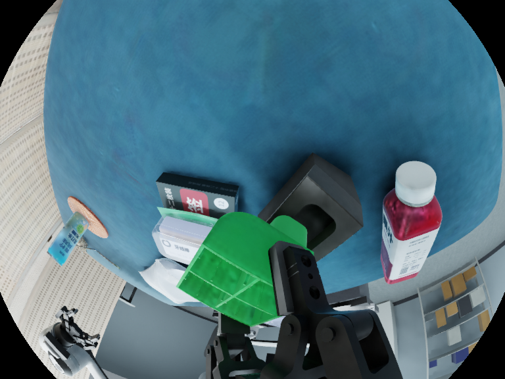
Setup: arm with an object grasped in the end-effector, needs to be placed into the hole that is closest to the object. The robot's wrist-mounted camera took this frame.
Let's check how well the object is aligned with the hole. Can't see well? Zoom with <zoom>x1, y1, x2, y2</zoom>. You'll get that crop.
<zoom>190, 150, 370, 330</zoom>
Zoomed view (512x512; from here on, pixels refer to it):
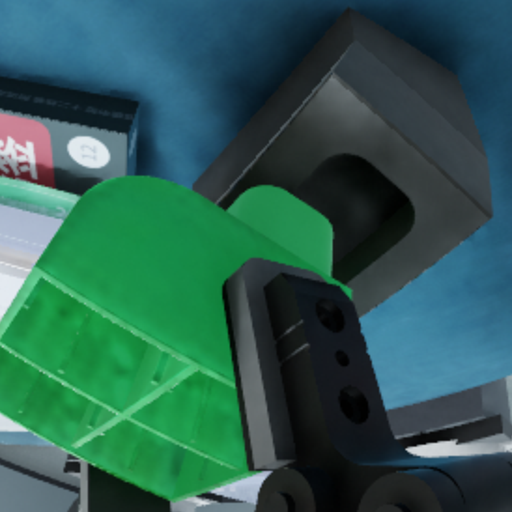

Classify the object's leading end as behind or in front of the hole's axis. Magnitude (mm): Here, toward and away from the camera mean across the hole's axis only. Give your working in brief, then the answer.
Leading end at (239, 265), hole at (311, 247)
Gap along the axis ≈ 4.7 mm
Pushed straight in, it lands at (245, 256)
Its miss has a component of 39.7 px away from the viewer
Scale that way ≈ 2.76 px/mm
Offset = 39.7 / 2.76 = 14.4 mm
Answer: Behind, 14.4 mm

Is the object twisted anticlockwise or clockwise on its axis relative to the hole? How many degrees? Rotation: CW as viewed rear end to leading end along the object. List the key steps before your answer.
Across its leading end, its midline runs from (198, 240) to (278, 288)
Matched to the hole, that would run from (198, 240) to (278, 288)
So it's rolled about 0°
Answer: 0 degrees

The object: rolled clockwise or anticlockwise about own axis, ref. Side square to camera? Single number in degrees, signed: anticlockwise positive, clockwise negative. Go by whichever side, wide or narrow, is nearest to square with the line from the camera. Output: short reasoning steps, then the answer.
Across its leading end, its midline runs from (198, 240) to (278, 288)
Square to the camera, that would run from (191, 253) to (287, 275)
So it's rolled about 25° clockwise
Answer: -25

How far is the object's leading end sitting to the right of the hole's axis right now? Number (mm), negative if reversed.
-15.2

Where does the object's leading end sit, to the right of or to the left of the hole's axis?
Left

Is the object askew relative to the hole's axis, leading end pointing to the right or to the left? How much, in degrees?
Left, 14 degrees

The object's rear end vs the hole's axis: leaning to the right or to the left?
Right

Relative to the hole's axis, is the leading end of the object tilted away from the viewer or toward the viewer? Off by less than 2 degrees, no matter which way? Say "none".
none

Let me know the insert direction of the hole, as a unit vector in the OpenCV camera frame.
[0.46, -0.35, 0.82]
